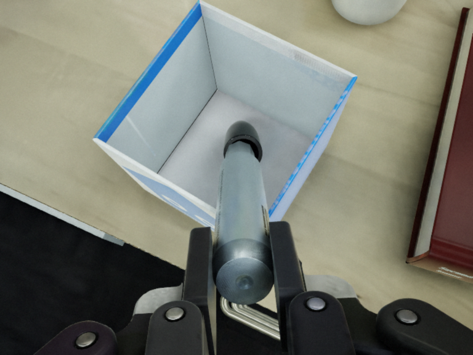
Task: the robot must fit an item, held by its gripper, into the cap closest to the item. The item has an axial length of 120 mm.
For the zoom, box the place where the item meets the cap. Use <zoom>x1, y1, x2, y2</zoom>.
<zoom>190, 110, 290, 210</zoom>
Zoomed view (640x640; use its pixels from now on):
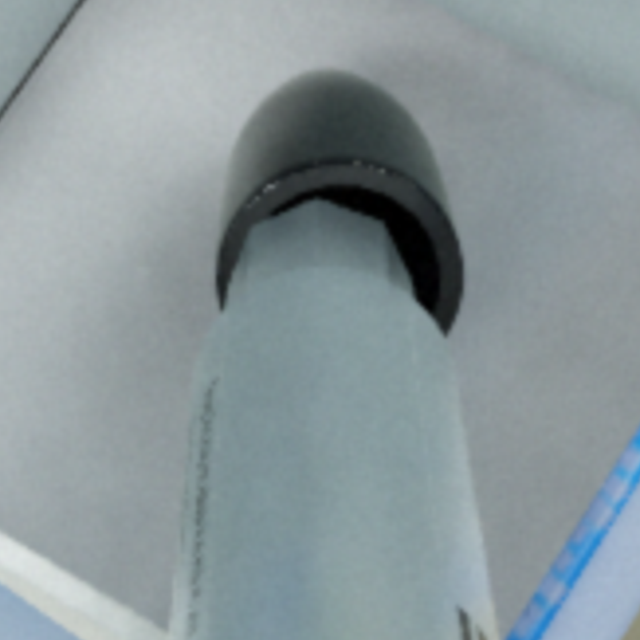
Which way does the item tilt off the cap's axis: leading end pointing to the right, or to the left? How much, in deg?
1° right
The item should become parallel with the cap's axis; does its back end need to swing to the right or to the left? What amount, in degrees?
1° right
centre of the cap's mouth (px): (340, 281)
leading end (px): (319, 286)
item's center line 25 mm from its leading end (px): (322, 390)
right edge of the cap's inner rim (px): (441, 274)
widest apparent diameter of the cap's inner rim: 201 px
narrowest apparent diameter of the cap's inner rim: 189 px
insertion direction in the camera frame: [-0.01, -0.37, 0.93]
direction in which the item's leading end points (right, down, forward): [0.00, -0.38, 0.92]
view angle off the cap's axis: 18°
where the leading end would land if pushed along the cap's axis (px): (319, 284)
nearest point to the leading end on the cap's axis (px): (340, 283)
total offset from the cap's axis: 1.9 mm
